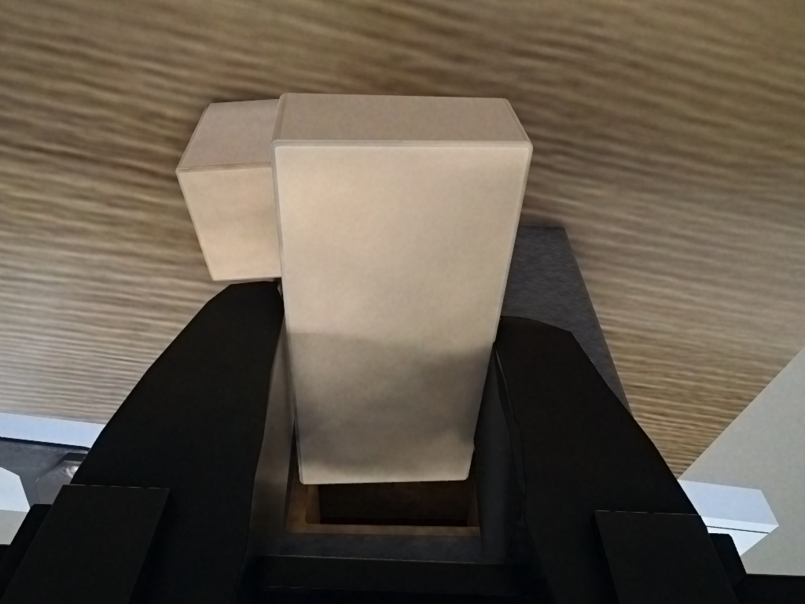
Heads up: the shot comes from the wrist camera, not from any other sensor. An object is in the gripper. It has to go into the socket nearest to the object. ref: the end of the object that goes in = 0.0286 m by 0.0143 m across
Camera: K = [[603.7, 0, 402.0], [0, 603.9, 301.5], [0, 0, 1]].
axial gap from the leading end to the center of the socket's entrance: 1.2 mm
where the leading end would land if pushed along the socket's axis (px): [382, 454]
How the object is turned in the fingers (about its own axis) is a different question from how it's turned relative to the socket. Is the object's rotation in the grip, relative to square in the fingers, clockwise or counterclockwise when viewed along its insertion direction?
Counterclockwise
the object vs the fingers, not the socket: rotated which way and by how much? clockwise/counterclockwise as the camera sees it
counterclockwise, 6°
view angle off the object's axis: 38°
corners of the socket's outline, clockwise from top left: [314, 436], [485, 440], [496, 527], [303, 524]
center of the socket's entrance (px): [400, 479]
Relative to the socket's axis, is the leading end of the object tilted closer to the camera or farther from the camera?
closer
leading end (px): [382, 450]
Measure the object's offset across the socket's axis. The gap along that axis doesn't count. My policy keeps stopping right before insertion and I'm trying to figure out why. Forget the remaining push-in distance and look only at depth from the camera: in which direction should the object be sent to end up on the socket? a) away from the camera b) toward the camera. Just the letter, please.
b
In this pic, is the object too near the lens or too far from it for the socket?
Too far
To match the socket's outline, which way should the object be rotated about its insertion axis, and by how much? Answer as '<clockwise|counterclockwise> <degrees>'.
clockwise 5
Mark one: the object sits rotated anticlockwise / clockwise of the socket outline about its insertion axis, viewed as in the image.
anticlockwise
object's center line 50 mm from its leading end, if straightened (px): [393, 210]
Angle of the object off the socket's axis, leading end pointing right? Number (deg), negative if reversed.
0
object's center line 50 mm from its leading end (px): [397, 198]
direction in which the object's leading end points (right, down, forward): [-0.06, 0.78, 0.62]
